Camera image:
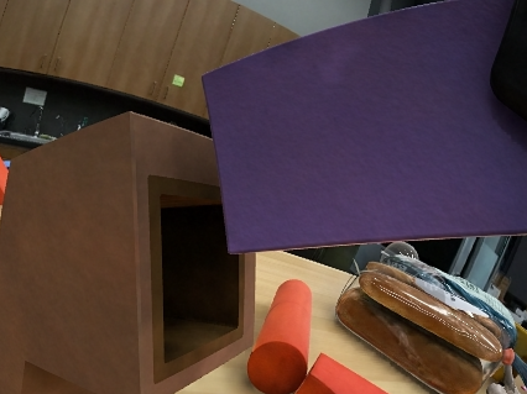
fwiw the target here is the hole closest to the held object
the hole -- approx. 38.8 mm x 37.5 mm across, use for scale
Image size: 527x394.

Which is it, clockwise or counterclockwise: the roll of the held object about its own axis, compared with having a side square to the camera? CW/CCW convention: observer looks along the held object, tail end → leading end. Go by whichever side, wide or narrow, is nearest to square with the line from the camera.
Clockwise

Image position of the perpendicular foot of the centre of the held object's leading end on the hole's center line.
x=258, y=276

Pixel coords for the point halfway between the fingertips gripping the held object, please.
x=517, y=167

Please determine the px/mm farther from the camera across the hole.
2.0

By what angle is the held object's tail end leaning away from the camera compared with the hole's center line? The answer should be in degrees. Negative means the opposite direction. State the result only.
-1

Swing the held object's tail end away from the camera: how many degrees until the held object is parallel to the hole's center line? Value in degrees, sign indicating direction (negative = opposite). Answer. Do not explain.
+1

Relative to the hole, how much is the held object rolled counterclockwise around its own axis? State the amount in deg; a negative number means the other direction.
-1

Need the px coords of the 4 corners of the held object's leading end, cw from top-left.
x=198, y=74, x=271, y=119, x=291, y=249, x=226, y=255

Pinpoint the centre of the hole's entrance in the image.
x=207, y=273

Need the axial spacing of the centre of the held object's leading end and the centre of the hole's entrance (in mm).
14.8

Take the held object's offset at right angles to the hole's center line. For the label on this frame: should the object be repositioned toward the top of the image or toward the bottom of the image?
Bottom

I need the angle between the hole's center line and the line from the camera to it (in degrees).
58

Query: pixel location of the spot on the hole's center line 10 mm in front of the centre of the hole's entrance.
x=241, y=275

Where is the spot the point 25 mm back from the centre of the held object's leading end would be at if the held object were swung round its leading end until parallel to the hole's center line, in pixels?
x=360, y=166

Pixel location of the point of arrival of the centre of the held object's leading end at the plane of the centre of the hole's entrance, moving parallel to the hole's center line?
x=202, y=177

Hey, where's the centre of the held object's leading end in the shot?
x=254, y=172

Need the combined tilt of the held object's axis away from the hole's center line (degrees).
7

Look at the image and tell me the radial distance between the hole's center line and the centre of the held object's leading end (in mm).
25.0
